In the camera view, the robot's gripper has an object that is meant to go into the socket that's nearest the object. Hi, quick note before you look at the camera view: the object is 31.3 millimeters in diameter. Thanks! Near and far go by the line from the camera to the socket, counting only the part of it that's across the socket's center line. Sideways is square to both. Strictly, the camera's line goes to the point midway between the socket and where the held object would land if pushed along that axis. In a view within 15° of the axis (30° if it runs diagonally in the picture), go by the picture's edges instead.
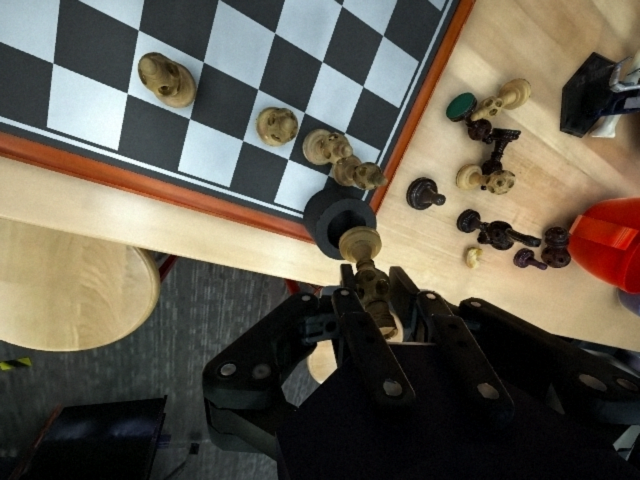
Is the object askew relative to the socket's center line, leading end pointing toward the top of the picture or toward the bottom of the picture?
up
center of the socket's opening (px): (347, 230)
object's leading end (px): (359, 241)
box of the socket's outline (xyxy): [327, 210, 366, 249]
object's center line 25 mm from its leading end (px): (365, 265)
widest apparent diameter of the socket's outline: 42 px
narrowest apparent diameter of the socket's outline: 36 px
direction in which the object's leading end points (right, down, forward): [-0.07, -0.66, 0.75]
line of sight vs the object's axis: 43 degrees
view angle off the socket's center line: 30 degrees
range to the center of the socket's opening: 21.6 cm
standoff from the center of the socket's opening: 24.9 mm
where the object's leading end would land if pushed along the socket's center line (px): (346, 230)
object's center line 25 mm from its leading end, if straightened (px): (374, 255)
